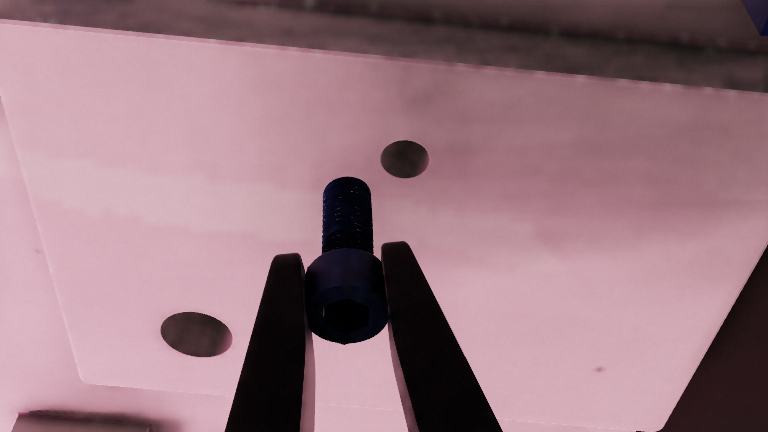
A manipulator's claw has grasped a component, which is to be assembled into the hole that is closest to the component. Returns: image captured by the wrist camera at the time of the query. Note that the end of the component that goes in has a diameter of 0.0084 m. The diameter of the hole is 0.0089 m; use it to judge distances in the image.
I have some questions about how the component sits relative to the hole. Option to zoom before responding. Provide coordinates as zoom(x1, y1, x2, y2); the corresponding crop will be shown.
zoom(220, 70, 500, 350)
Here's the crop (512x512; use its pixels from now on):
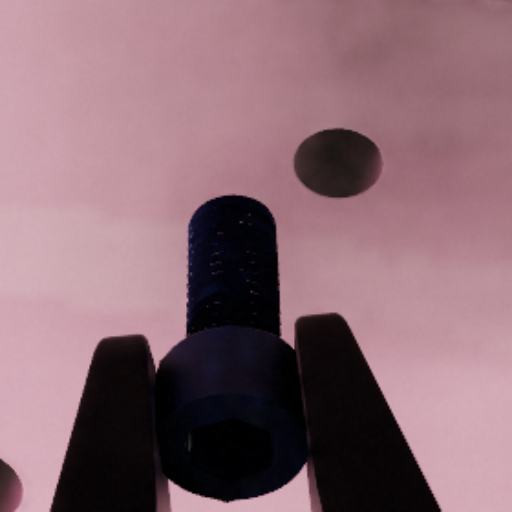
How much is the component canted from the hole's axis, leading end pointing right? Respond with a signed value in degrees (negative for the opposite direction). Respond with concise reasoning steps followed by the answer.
Leading end at (232,225)
20 mm back along its center line: (232,374)
If it were straight, that would be at (214,382)
The difference has a component of 18.2 px right
At about 11.86 px/mm, that's 18.2 / 11.86 = 1.5 mm
Its rear end leans asin(1.5 / 20) = 4° that way, so its leading end points left
Answer: -4
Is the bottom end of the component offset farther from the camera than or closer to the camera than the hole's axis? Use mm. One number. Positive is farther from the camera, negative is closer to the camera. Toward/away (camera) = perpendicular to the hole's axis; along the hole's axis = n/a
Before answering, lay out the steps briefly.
Leading end at (232,225), hole at (338,164)
Gap along the axis ≈ 14.9 mm
Pushed straight in, it lands at (243,127)
Its miss has a component of 29.6 px closer to the camera
Scale that way ≈ 7.65 px/mm
Offset = 29.6 / 7.65 = 3.9 mm
Answer: -3.9
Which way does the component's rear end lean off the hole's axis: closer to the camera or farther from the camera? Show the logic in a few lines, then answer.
If it were straight, the component would be seen about 42° from end-on
It's seen about 39° from end-on
Its rear end leans 42 - 39 = 3° closer to the camera, so its leading end points farther from the camera
Answer: closer
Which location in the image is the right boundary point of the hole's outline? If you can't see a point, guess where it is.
(382,167)
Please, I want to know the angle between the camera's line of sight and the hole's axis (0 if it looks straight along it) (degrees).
39°
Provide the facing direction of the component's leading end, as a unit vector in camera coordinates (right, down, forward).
[-0.04, -0.65, 0.76]
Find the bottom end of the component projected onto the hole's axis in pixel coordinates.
(334,263)
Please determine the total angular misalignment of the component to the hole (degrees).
5°
